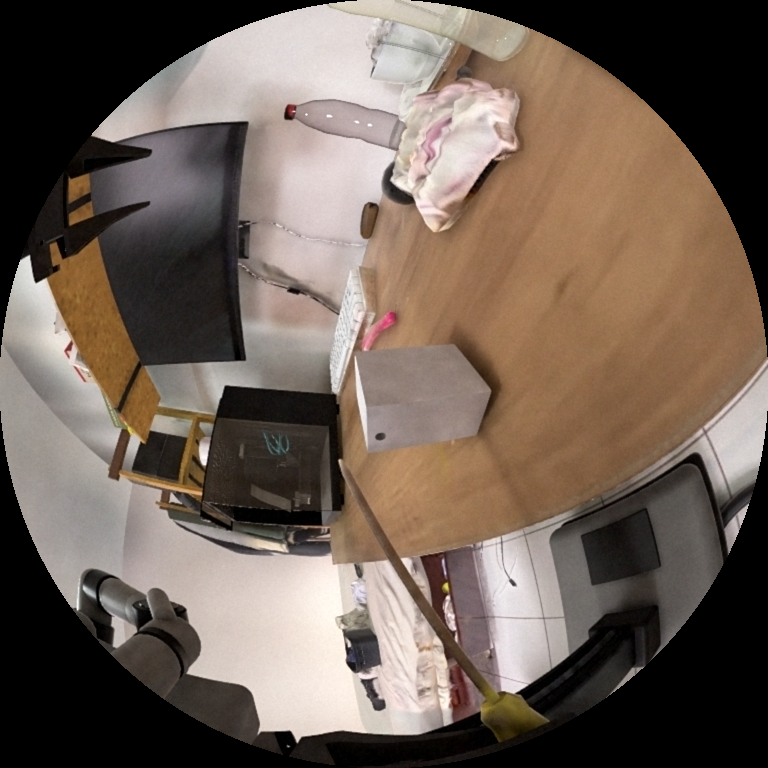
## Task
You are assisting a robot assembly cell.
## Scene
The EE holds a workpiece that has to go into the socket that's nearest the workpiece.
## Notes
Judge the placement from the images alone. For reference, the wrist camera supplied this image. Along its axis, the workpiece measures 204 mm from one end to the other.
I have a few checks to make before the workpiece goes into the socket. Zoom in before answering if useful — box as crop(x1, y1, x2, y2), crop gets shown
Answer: crop(270, 390, 410, 530)
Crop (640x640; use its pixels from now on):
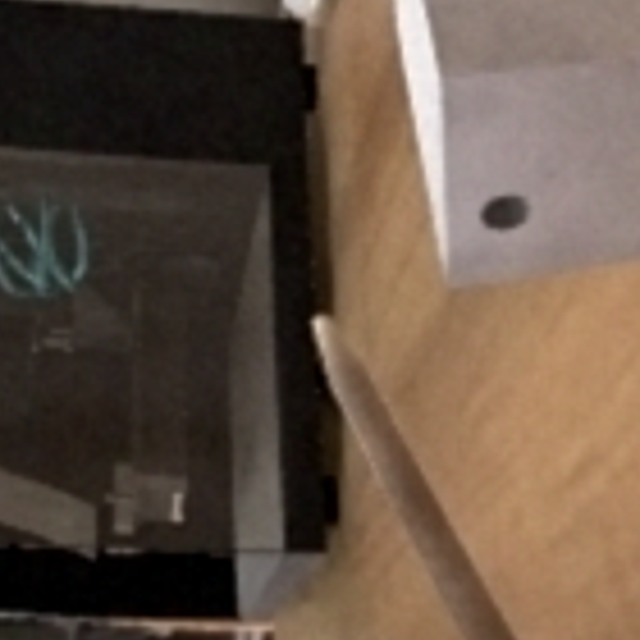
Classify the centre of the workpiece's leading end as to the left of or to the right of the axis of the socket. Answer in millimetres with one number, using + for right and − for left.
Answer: -20.7
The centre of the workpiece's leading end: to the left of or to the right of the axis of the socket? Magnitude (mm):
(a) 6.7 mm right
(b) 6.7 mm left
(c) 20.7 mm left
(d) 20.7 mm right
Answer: c
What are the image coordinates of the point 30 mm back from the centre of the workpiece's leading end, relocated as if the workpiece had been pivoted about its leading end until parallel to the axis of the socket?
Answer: (352, 575)
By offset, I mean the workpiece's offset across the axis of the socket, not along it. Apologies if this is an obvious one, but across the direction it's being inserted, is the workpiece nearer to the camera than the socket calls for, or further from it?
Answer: further
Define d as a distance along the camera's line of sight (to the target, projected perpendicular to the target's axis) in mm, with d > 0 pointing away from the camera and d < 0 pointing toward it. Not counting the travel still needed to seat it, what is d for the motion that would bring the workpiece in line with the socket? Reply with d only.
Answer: -9.9
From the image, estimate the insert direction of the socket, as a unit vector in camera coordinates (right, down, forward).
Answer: [-0.19, -0.59, 0.78]
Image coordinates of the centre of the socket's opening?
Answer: (505, 213)
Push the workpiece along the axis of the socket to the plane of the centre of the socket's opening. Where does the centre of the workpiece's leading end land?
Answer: (319, 304)
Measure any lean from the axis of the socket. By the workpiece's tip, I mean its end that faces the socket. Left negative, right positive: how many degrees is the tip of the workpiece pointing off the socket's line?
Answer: -17°
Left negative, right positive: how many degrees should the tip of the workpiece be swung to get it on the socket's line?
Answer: 17°
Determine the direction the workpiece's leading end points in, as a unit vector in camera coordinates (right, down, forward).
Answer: [-0.47, -0.55, 0.69]
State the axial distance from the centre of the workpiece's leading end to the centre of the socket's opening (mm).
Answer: 2.2 mm
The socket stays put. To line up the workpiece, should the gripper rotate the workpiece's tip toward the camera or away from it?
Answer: Rotate the tip 2° away from the camera.
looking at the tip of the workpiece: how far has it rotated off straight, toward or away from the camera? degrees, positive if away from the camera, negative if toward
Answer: -2°
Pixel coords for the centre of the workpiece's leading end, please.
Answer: (321, 320)
